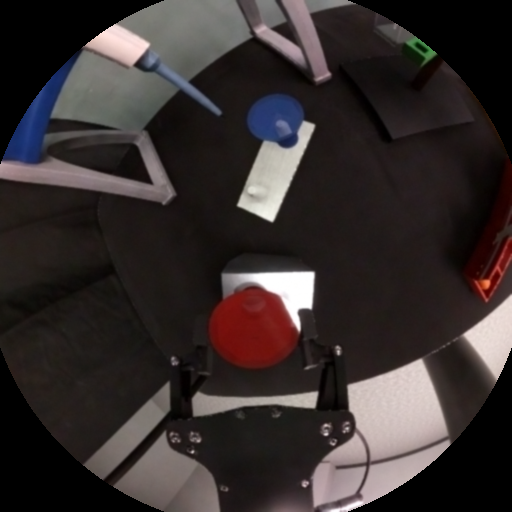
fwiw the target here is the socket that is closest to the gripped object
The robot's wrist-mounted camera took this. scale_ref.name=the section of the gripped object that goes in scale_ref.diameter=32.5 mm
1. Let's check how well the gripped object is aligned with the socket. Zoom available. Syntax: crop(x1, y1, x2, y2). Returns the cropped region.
crop(200, 250, 310, 360)
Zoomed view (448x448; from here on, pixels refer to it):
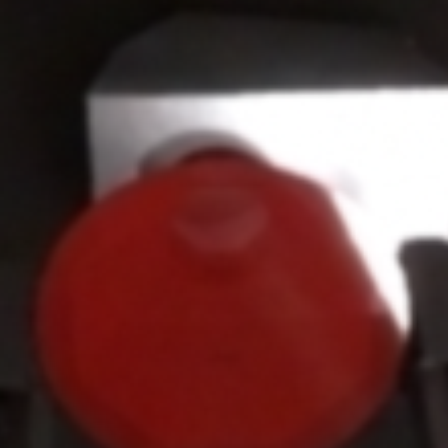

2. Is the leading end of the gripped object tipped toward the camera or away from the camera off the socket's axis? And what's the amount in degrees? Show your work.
If it were straight, the gripped object would be seen about 23° from end-on
It's seen about 18° from end-on
Its back end leans 23 - 18 = 5° toward the camera, so its leading end points away from the camera
Answer: 5° away

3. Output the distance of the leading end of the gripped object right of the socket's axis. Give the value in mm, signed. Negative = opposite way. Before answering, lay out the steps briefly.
Leading end at [219, 206], socket at [205, 204]
Gap along the axis ≈ 1.3 mm
Pushed straight in, it lands at [219, 204]
Its miss has a component of 13.5 px right
Scale that way ≈ 4.7 px/mm
Offset = 13.5 / 4.7 = 2.9 mm
Answer: 2.9
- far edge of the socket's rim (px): [207, 275]
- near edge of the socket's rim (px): [203, 128]
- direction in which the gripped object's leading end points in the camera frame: [-0.02, -0.07, 1.00]
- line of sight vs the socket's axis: 22°
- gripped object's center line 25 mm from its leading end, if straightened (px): [221, 259]
